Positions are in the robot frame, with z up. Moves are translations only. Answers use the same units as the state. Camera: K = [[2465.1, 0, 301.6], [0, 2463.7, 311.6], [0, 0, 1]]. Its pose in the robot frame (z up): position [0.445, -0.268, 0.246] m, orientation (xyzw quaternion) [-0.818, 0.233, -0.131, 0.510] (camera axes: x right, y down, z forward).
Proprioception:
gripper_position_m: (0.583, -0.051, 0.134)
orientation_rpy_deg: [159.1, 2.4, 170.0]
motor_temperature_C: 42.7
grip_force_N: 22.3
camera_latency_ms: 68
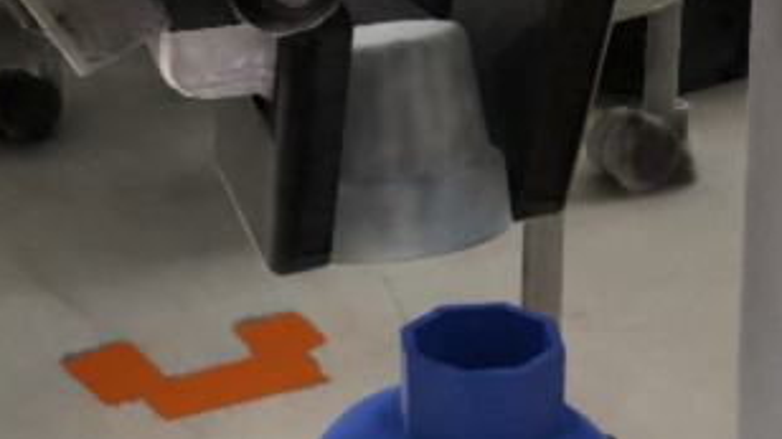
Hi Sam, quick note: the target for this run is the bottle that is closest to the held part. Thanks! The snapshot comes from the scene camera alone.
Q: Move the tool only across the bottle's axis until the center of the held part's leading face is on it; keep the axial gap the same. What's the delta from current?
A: (0.009, -0.003, 0.000)

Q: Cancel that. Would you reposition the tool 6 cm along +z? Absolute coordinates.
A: (0.583, -0.051, 0.194)

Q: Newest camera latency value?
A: 68 ms
